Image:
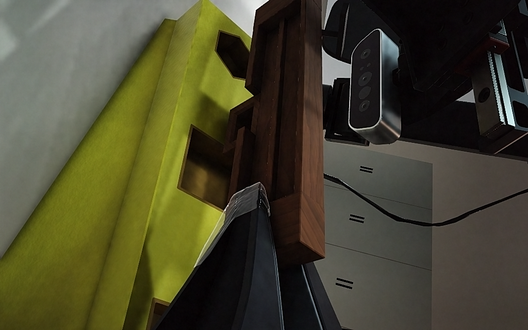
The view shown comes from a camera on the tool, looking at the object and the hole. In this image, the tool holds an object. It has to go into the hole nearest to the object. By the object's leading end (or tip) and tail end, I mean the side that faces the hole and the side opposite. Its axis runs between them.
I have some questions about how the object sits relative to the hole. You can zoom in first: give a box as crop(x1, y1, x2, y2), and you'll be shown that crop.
crop(140, 30, 400, 290)
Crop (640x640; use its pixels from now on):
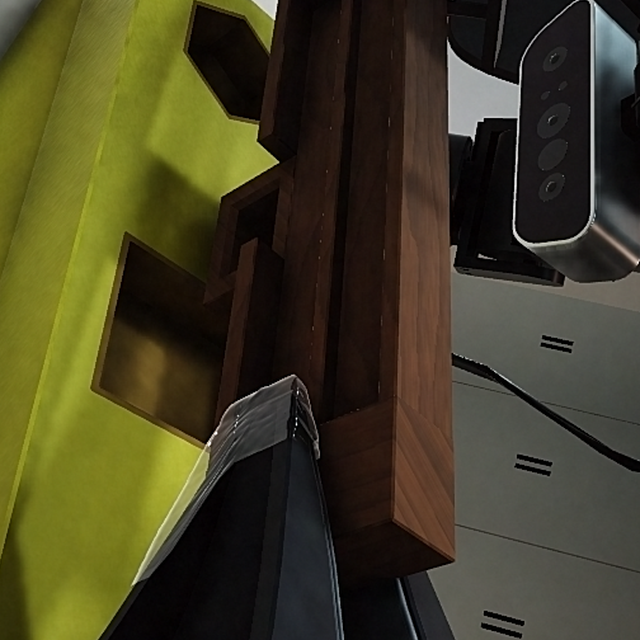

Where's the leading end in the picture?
(267, 293)

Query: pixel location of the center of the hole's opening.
(191, 355)

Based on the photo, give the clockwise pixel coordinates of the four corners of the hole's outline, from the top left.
(130, 240), (267, 329), (251, 468), (98, 386)

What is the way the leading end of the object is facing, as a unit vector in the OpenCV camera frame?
[-0.76, 0.36, 0.55]

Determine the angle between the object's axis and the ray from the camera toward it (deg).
56

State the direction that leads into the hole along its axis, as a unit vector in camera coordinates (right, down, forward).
[-0.73, 0.35, 0.59]

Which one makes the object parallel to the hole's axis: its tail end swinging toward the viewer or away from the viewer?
Toward

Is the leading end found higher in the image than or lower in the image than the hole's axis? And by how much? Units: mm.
3.7 mm higher

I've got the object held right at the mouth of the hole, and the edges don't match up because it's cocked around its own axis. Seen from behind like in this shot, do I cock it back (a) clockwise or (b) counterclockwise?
b

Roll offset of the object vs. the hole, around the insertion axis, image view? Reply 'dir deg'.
cw 3

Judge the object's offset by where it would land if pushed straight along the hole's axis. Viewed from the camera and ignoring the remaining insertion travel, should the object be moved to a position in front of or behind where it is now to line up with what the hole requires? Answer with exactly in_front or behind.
in_front

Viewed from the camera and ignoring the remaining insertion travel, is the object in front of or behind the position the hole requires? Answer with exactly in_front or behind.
behind
